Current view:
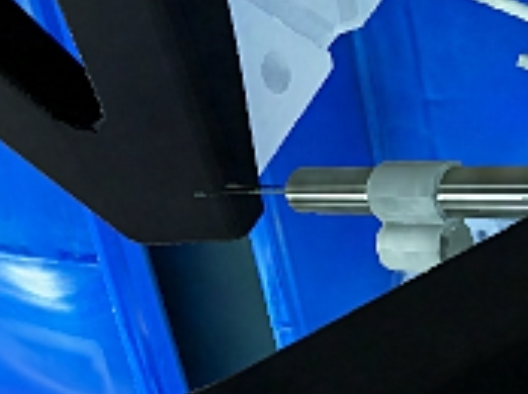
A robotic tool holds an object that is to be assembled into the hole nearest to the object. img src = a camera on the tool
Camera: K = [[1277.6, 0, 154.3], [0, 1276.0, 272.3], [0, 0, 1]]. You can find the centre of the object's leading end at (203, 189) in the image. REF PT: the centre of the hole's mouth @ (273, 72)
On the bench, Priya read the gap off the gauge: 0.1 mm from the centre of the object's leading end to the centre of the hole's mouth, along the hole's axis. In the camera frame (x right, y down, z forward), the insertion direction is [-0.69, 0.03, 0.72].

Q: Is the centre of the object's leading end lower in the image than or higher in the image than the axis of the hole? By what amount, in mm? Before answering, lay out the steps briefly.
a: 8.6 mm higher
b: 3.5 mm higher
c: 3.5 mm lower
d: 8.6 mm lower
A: Leading end at (203, 189), hole at (273, 72)
Gap along the axis ≈ 0.1 mm
Pushed straight in, it lands at (202, 189)
Its miss has a component of 104.9 px down in the image
Scale that way ≈ 12.14 px/mm
Offset = 104.9 / 12.14 = 8.6 mm
So: d
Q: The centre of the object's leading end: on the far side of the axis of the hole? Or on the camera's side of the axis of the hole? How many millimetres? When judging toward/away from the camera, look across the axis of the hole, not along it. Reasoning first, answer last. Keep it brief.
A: Leading end at (203, 189), hole at (273, 72)
Gap along the axis ≈ 0.1 mm
Pushed straight in, it lands at (202, 189)
Its miss has a component of 86.4 px towards the camera
Scale that way ≈ 8.07 px/mm
Offset = 86.4 / 8.07 = 10.7 mm
So: 10.7 mm to the camera's side
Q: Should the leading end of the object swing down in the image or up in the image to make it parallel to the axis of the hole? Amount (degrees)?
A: 4 degrees down
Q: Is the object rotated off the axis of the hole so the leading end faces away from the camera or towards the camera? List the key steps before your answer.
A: If it were straight, the object would be seen about 46° from end-on
It's seen about 40° from end-on
Its back end leans 46 - 40 = 6° towards the camera, so its leading end points away from the camera
So: away
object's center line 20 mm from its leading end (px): (394, 192)
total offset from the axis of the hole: 13.8 mm
